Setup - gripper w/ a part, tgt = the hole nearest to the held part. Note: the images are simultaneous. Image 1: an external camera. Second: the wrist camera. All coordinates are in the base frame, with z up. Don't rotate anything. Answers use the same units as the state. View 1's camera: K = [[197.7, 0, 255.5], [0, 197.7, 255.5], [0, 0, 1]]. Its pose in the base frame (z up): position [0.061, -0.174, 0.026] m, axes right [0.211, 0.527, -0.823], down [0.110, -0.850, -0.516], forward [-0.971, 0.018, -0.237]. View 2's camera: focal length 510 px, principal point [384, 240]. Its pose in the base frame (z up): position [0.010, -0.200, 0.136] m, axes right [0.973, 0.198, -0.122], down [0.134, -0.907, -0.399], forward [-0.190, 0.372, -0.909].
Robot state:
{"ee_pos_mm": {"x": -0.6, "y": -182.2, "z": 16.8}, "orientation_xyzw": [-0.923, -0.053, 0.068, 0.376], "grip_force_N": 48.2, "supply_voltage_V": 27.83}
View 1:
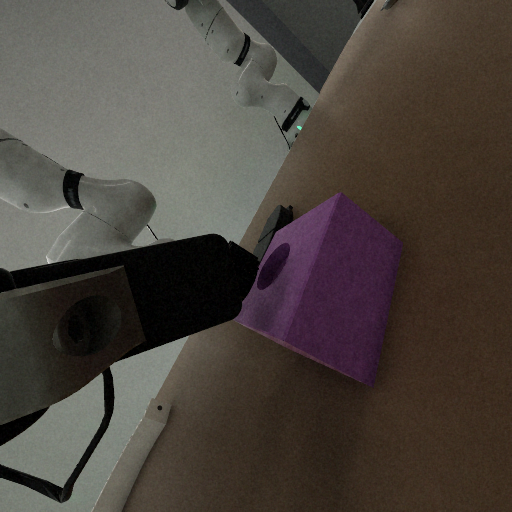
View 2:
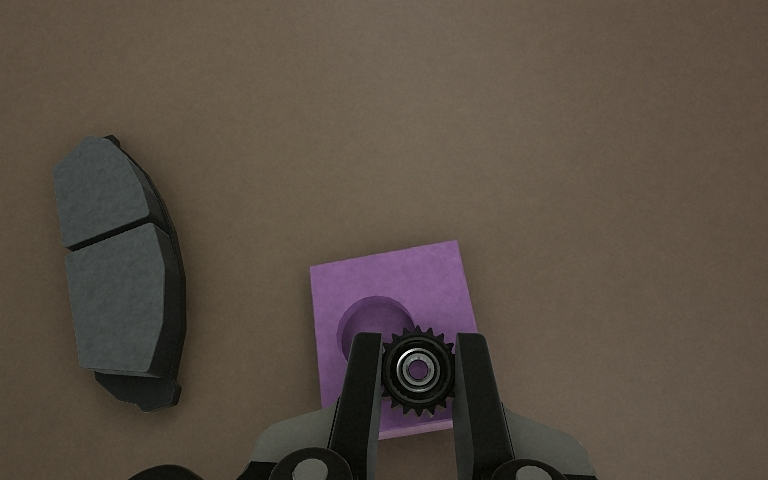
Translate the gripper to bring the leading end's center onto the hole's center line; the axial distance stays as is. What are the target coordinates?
{"x": -14.6, "y": -171.7, "z": 16.8}
